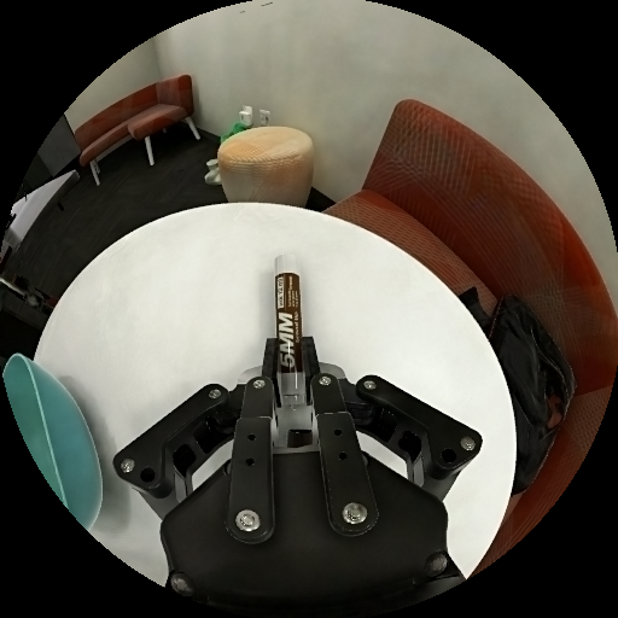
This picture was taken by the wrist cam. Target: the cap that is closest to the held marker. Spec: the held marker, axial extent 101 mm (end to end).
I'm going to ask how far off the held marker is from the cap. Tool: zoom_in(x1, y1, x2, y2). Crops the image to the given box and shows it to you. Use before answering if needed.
zoom_in(230, 320, 360, 450)
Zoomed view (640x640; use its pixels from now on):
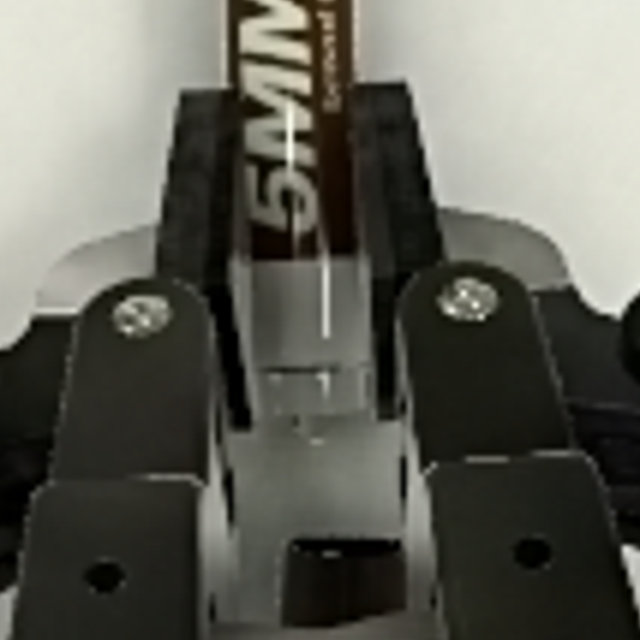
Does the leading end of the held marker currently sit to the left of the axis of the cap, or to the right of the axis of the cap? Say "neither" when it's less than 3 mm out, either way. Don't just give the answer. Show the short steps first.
Leading end at (314, 441), cap at (346, 545)
Gap along the axis ≈ 13.7 mm
Pushed straight in, it lands at (310, 547)
Its miss has a component of 36.1 px left
Scale that way ≈ 8.23 px/mm
Offset = 36.1 / 8.23 = 4.4 mm
Answer: Left
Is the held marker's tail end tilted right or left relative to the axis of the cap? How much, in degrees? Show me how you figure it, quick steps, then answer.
Leading end at (314, 441)
50 mm back along its center line: (290, 49)
If it were straight, that would be at (330, 54)
The difference has a component of 39.6 px left
At about 7.73 px/mm, that's 39.6 / 7.73 = 5.1 mm
Its tail end leans asin(5.1 / 50) = 6° that way, so its leading end points right
Answer: 6° left
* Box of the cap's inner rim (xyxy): [288, 536, 405, 555]
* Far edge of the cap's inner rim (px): (346, 536)
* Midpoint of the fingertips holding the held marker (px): (295, 155)
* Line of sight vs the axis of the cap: 80°
